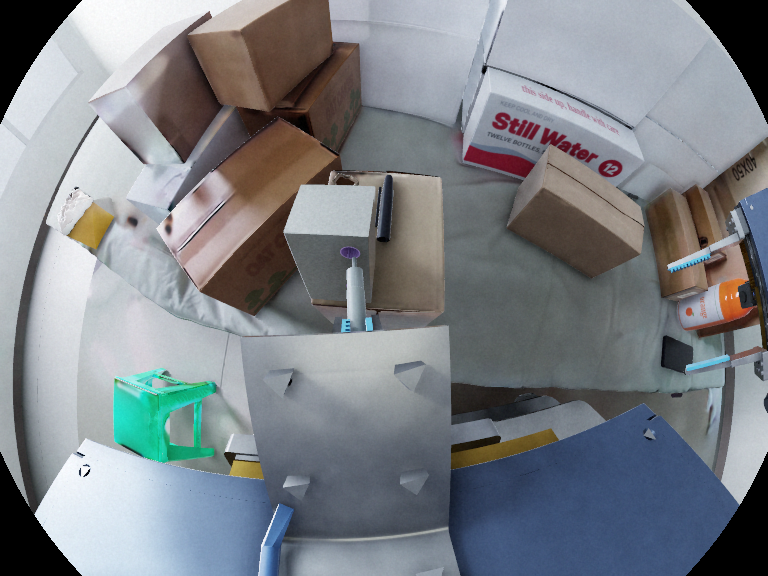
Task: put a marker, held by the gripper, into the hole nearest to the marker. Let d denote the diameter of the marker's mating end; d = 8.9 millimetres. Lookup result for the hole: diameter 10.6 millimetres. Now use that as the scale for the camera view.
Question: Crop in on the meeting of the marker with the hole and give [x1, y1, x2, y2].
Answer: [290, 210, 390, 310]
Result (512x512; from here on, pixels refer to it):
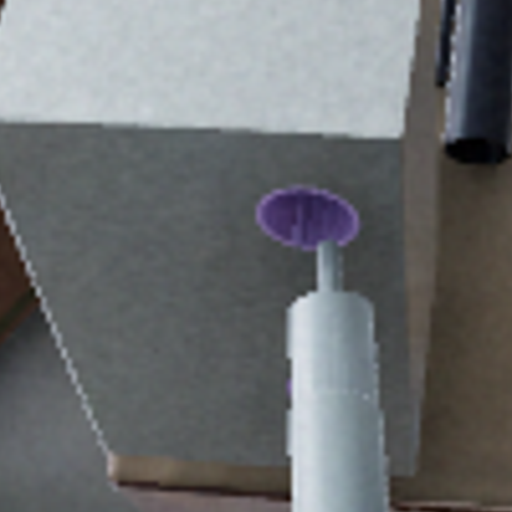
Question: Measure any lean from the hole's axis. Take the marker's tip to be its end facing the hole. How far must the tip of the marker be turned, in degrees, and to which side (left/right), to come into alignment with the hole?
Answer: 9 degrees, right
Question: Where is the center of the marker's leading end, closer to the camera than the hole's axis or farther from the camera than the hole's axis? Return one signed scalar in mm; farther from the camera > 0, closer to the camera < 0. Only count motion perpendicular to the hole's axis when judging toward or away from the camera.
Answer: -1.3
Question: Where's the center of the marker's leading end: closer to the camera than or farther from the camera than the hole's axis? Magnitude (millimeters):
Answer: 1.3 mm closer
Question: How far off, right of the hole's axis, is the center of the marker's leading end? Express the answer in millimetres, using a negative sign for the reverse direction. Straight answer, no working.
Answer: 2.7
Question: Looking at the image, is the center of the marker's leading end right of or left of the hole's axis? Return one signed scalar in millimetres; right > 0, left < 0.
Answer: 2.7
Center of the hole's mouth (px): [307, 219]
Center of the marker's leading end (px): [328, 241]
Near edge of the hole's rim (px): [311, 191]
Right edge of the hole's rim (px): [354, 226]
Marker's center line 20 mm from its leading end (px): [335, 397]
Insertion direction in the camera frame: [0.07, -0.87, 0.49]
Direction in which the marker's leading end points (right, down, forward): [-0.09, -0.88, 0.47]
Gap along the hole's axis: 3.4 mm
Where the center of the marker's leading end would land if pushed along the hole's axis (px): [332, 216]
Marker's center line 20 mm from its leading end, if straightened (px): [304, 396]
